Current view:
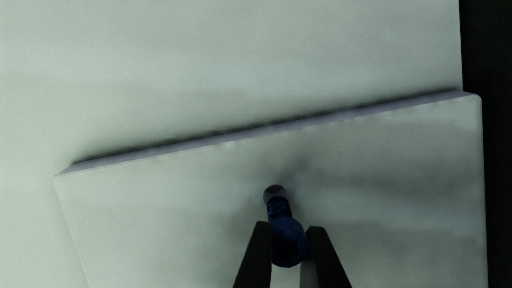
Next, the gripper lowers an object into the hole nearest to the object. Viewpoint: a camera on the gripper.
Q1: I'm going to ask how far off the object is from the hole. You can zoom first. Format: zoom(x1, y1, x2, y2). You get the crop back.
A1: zoom(230, 150, 330, 250)
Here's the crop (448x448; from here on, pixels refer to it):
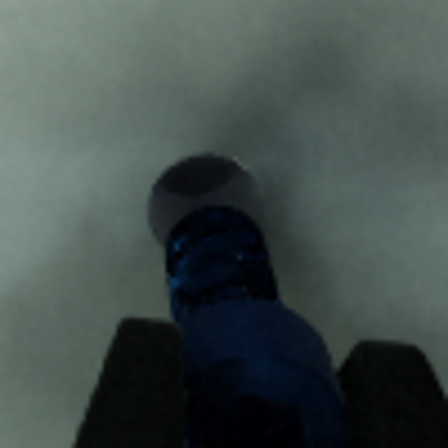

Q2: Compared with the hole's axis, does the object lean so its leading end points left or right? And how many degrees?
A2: 0.8 degrees right

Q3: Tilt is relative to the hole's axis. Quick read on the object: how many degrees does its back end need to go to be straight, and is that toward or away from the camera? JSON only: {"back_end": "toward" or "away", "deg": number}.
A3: {"back_end": "toward", "deg": 1.7}

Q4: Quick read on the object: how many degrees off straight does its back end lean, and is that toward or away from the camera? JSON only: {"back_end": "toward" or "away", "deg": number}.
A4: {"back_end": "away", "deg": 1.7}

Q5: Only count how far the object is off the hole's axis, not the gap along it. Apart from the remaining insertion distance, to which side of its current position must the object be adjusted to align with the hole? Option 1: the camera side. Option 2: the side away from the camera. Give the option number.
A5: 1

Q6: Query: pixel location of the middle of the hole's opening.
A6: (206, 209)

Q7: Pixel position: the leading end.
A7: (214, 249)

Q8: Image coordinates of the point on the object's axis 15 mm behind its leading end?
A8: (232, 341)

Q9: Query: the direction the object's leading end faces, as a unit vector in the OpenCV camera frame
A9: [-0.03, -0.28, 0.96]

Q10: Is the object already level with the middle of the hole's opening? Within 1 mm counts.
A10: yes

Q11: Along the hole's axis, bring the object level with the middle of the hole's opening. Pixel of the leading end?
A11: (214, 248)
